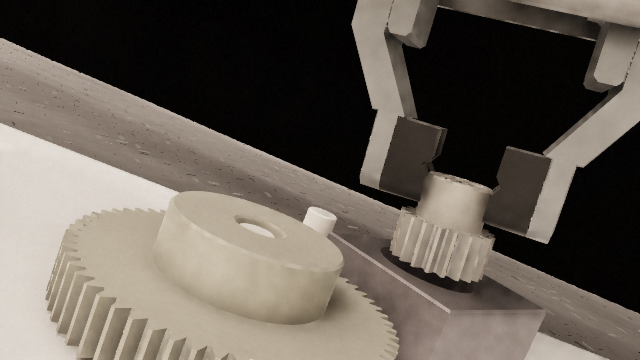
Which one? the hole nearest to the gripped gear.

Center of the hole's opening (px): [426, 268]
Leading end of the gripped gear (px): [434, 262]
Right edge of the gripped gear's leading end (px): [481, 278]
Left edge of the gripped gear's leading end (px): [389, 247]
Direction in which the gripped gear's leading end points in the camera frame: [-0.26, 0.95, 0.16]
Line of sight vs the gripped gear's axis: 76°
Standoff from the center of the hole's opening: 2.8 mm
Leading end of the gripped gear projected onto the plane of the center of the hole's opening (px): [430, 273]
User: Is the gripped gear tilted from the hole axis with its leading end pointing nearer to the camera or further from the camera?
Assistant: Further
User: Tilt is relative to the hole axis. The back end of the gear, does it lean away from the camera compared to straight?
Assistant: No
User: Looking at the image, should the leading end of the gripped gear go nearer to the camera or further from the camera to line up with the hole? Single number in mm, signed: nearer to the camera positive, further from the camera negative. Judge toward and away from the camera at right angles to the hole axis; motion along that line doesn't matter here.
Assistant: -2.7
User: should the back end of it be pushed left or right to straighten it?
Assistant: right
